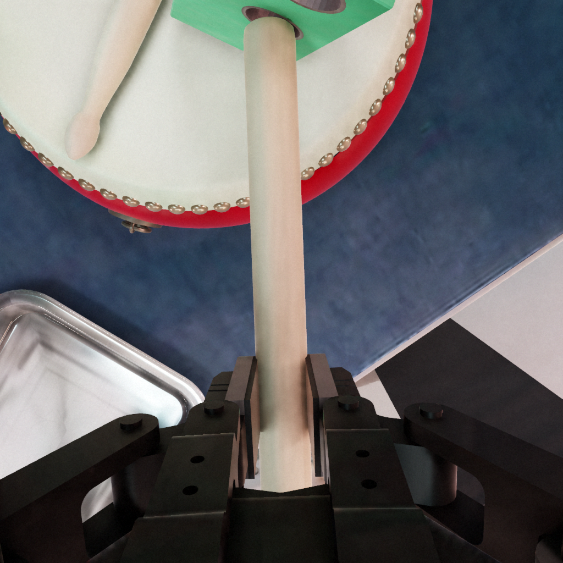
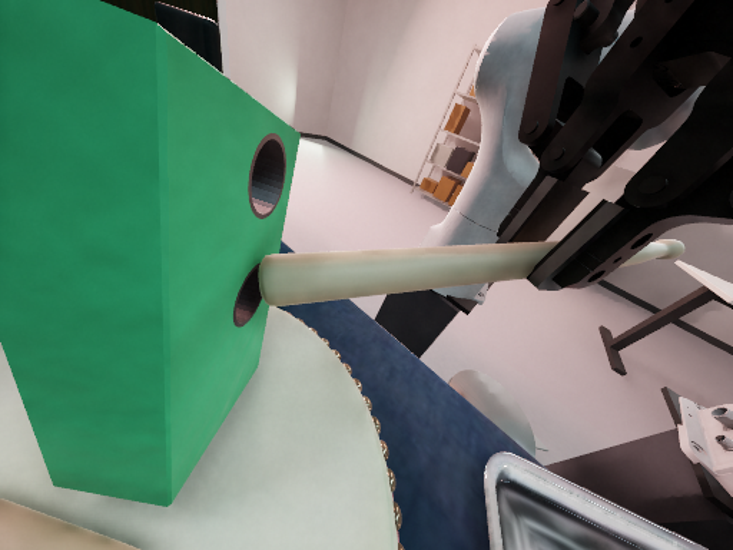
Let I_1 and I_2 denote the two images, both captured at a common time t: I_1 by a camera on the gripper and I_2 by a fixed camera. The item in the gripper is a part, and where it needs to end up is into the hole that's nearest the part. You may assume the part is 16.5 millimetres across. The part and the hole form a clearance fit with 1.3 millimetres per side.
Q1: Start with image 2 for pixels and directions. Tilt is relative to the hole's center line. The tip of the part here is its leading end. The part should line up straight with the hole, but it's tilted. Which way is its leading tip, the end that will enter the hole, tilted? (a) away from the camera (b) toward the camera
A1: b

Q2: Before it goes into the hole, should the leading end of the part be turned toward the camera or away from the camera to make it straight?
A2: away

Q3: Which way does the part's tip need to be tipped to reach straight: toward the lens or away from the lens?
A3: Away from the lens, by 8.4°.

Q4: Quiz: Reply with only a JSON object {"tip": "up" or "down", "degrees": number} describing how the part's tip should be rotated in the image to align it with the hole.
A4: {"tip": "up", "degrees": 23.0}

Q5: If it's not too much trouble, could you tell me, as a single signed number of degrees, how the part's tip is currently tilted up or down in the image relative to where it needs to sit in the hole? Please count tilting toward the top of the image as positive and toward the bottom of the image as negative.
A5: -23.0°

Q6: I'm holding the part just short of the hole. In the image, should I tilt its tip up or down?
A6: Up

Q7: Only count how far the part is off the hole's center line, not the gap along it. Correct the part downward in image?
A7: Yes

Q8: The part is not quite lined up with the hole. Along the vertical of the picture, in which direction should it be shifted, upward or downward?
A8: Downward

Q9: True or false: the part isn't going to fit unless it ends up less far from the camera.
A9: False

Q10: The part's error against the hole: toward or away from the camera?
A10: Toward
